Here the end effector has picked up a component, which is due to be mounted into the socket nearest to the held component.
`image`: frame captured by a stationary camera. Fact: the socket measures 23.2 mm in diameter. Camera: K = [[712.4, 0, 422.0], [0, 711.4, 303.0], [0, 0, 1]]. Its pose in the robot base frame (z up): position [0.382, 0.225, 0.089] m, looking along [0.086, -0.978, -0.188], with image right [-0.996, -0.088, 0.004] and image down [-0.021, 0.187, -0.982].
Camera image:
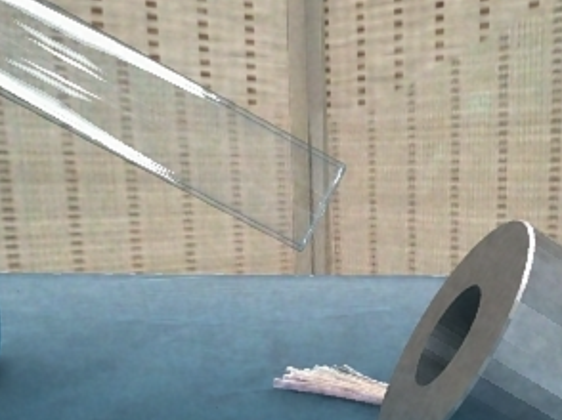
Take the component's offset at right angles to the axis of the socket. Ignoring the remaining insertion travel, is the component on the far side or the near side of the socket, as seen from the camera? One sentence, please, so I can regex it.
It is on the far side.
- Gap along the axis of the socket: 33 mm
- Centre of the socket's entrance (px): [447, 335]
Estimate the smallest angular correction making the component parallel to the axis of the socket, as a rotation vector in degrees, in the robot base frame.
[-1, -4, 3]
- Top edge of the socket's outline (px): [477, 285]
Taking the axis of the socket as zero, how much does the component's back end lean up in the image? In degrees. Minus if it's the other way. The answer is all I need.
-3
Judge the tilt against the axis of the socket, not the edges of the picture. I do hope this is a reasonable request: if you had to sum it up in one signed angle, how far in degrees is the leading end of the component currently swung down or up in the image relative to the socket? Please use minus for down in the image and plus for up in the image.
+3°
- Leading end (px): [324, 209]
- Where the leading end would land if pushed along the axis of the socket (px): [458, 290]
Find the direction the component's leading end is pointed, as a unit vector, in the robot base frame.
[-0.87, -0.14, -0.48]
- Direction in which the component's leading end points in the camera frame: [0.87, 0.46, 0.15]
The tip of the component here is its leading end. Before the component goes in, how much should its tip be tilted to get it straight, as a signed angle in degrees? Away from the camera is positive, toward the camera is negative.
+4°
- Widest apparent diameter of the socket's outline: 116 px
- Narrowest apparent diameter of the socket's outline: 32 px
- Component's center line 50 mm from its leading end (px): [92, 84]
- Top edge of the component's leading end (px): [347, 165]
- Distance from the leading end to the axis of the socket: 14 mm
